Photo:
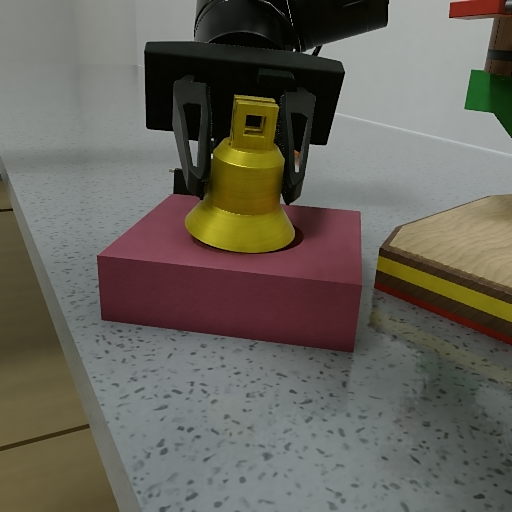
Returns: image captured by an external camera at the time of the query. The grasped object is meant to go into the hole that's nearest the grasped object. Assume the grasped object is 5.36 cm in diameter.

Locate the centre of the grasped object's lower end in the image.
[240, 225]
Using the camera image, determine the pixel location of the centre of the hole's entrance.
[248, 233]
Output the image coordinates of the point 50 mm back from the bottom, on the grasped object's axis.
[253, 124]
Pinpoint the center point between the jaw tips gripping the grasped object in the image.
[246, 188]
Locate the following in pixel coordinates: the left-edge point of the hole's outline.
[193, 230]
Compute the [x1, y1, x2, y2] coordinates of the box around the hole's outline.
[193, 215, 304, 253]
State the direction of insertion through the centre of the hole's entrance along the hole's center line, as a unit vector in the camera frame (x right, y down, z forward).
[-0.04, 0.92, 0.38]
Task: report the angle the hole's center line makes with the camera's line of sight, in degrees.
70°
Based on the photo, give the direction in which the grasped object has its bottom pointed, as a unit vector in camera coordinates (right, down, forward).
[-0.13, 0.87, 0.48]
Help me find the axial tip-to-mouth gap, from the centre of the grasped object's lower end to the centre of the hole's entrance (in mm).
4.5 mm
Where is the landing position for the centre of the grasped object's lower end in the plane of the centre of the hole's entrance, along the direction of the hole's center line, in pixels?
[240, 234]
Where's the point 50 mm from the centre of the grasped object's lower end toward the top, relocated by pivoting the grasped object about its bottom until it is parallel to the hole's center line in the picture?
[244, 120]
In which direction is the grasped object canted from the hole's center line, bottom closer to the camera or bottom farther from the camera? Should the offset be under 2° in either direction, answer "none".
Farther
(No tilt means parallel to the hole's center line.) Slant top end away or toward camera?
away
